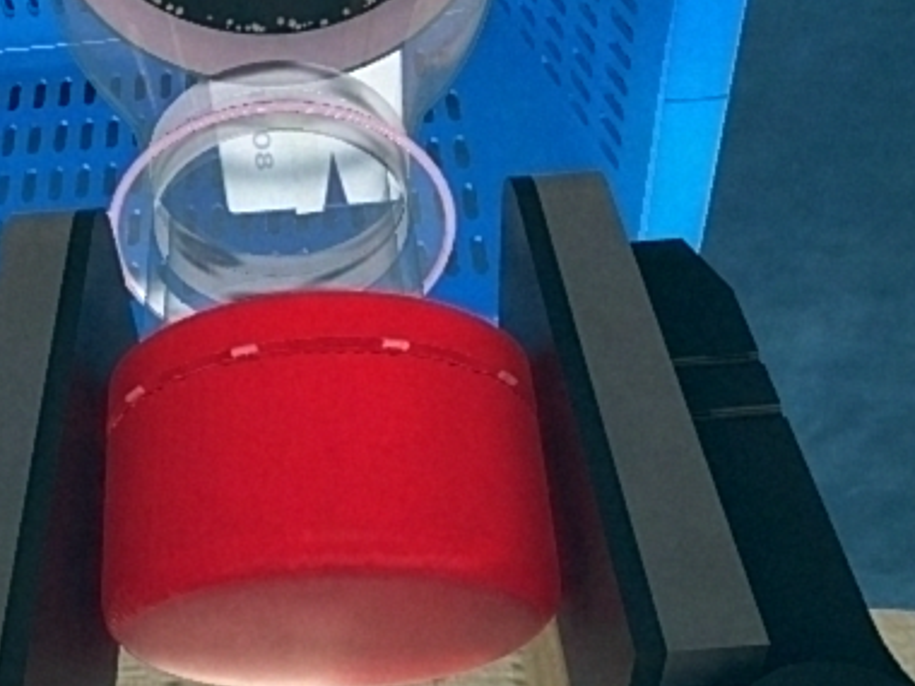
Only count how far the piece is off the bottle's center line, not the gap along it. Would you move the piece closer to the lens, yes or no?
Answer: No
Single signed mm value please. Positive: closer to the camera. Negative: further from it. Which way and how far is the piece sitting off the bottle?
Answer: 10.6
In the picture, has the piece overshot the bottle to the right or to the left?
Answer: It has overshot to the right.
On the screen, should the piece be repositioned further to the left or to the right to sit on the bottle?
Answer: It should be repositioned further to the left.
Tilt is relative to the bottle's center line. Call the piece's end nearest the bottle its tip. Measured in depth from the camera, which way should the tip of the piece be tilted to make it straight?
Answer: Away from the camera
